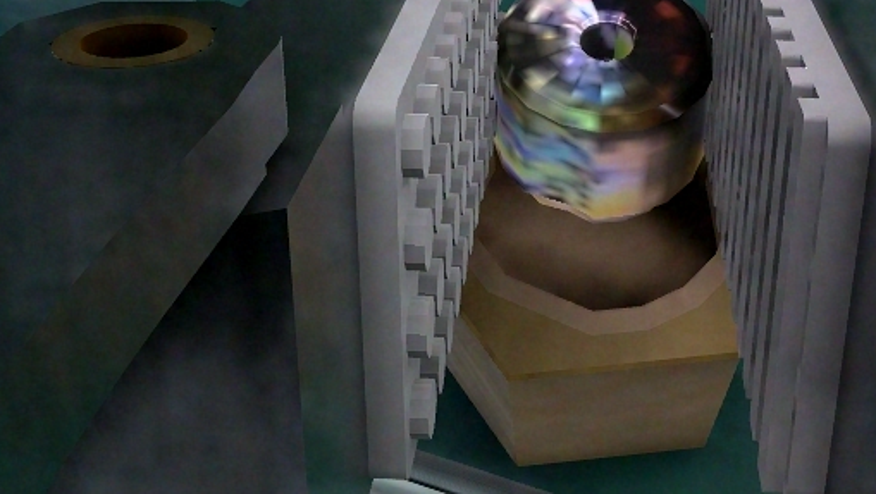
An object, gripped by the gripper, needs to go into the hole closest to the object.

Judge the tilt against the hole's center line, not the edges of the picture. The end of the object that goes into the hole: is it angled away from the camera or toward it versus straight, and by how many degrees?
Toward the camera, 11°

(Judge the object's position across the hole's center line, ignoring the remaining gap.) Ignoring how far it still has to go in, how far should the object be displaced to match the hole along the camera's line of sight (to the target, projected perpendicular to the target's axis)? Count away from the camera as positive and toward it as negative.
-1 mm

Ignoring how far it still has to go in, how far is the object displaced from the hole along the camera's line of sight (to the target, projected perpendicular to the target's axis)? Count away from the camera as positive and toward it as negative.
+1 mm
